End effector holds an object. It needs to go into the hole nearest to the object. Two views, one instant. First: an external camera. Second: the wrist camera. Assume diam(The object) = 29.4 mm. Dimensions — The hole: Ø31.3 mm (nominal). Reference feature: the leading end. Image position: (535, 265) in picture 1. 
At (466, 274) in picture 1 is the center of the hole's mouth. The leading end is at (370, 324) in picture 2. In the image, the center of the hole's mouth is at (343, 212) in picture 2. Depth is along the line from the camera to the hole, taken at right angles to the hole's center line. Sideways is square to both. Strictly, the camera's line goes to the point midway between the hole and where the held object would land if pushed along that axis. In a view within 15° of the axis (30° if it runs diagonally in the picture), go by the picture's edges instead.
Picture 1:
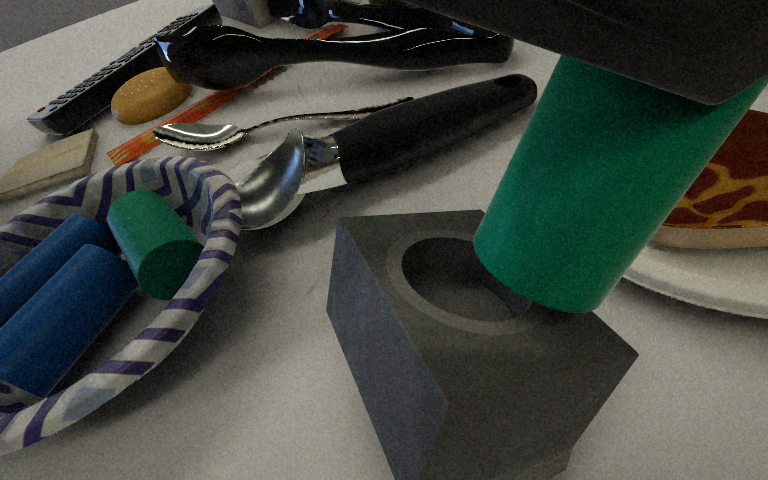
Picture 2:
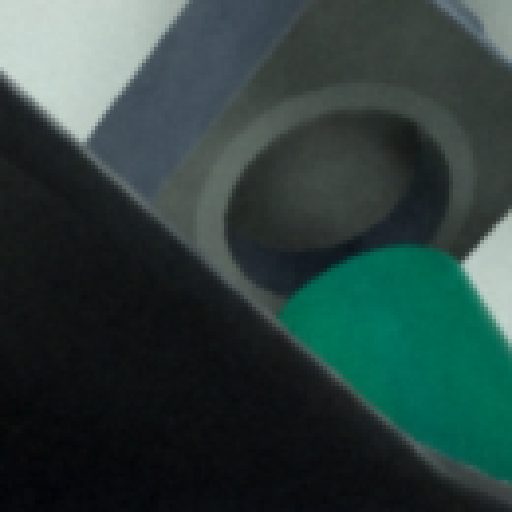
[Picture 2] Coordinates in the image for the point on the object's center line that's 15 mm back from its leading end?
(413, 417)
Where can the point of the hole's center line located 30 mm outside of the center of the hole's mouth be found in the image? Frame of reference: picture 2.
(427, 381)
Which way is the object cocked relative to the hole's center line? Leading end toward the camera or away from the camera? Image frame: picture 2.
toward
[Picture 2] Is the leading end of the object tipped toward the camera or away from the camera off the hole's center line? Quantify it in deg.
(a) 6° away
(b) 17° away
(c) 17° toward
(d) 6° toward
d
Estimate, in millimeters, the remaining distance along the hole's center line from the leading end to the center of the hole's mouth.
8 mm
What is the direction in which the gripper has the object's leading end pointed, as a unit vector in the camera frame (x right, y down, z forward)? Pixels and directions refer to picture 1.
[-0.27, 0.80, 0.53]
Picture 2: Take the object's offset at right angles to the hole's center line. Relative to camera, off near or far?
Far
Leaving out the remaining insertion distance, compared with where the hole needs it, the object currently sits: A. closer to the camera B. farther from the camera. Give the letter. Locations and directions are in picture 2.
B
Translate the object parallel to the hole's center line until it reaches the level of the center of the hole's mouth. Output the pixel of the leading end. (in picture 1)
(522, 294)
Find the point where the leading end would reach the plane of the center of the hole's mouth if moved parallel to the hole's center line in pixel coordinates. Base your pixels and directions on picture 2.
(352, 284)
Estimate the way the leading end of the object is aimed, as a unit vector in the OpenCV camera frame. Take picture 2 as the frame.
[-0.37, -0.59, 0.71]
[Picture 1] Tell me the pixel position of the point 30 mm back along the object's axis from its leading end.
(613, 137)
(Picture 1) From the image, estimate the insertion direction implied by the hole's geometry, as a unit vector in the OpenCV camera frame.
[-0.17, 0.83, 0.53]
